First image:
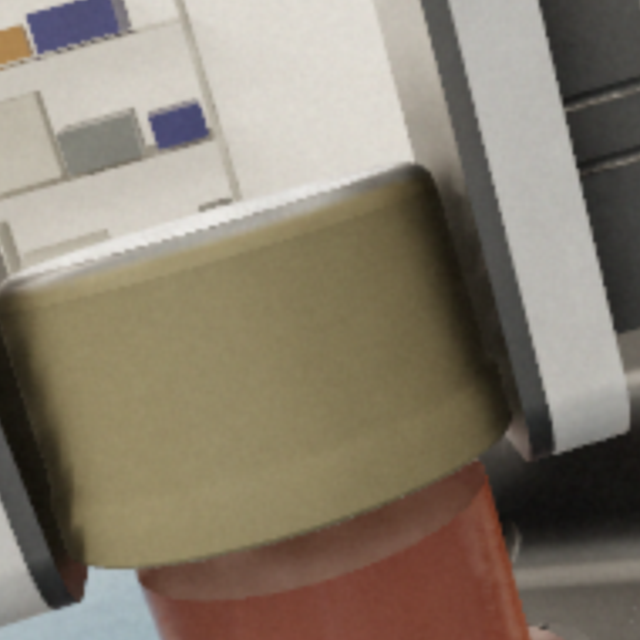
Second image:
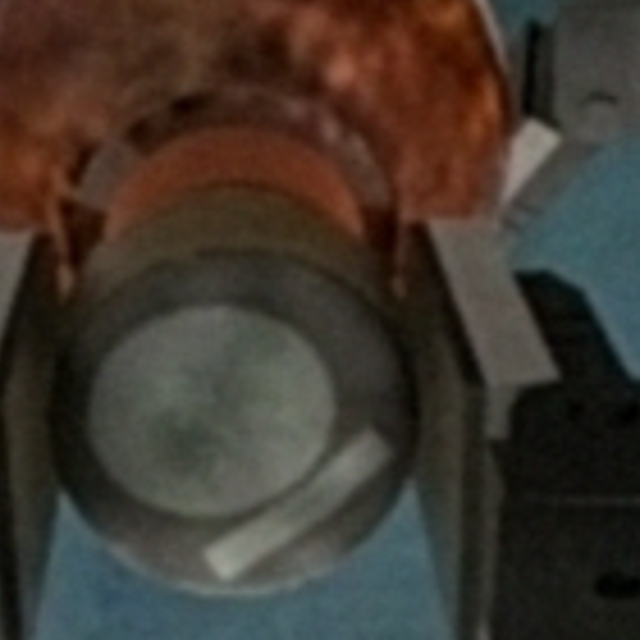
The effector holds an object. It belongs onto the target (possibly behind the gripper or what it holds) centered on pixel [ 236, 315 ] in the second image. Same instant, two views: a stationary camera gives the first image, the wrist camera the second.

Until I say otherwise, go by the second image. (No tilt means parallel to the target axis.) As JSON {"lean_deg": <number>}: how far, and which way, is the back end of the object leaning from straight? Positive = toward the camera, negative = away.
{"lean_deg": 5}
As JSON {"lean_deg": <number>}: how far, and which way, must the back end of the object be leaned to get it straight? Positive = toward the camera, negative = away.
{"lean_deg": -5}
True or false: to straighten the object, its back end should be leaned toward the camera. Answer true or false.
false
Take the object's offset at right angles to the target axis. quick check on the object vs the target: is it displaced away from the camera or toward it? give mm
away from the camera, 2.5 mm
